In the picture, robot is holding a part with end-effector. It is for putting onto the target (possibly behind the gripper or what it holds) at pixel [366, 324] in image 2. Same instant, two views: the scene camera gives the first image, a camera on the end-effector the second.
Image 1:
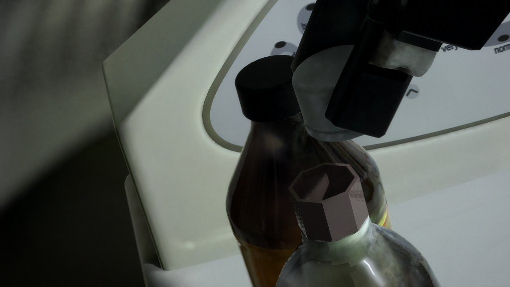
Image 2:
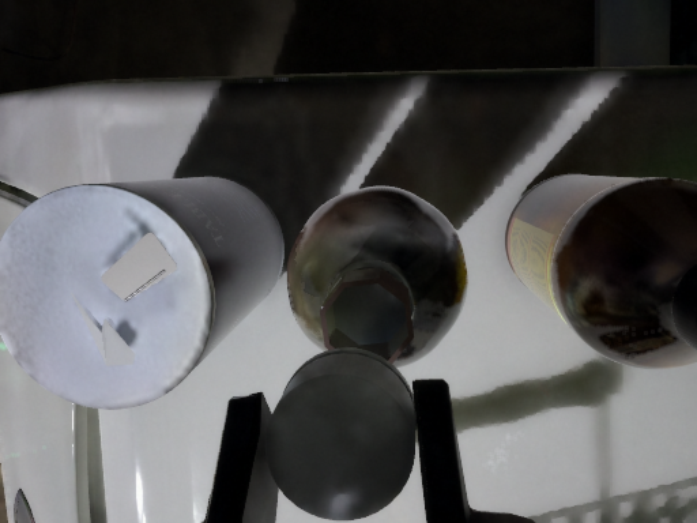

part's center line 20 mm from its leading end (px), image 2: [340, 450]
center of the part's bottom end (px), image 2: [348, 413]
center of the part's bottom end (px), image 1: [349, 115]
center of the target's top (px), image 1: [323, 182]
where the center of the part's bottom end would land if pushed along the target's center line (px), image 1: [363, 173]
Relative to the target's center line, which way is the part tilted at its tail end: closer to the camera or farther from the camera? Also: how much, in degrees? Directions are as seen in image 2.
closer, 4 degrees
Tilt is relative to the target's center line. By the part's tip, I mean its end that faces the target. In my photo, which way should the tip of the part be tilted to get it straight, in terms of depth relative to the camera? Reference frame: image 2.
Toward the camera
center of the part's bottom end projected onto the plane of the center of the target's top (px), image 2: [356, 375]
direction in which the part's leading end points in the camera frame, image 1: [0.30, 0.81, 0.51]
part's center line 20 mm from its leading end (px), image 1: [333, 67]
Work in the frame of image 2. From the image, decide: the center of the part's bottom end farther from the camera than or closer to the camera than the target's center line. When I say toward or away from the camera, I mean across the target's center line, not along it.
farther
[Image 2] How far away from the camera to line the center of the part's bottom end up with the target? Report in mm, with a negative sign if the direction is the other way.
-15
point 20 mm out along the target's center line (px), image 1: [310, 135]
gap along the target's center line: 25 mm
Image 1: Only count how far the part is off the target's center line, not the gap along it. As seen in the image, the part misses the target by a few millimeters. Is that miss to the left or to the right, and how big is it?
To the right, 14 mm
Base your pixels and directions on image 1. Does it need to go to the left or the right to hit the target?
left
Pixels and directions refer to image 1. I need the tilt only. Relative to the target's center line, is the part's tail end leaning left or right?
left
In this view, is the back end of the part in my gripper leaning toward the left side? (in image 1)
Yes
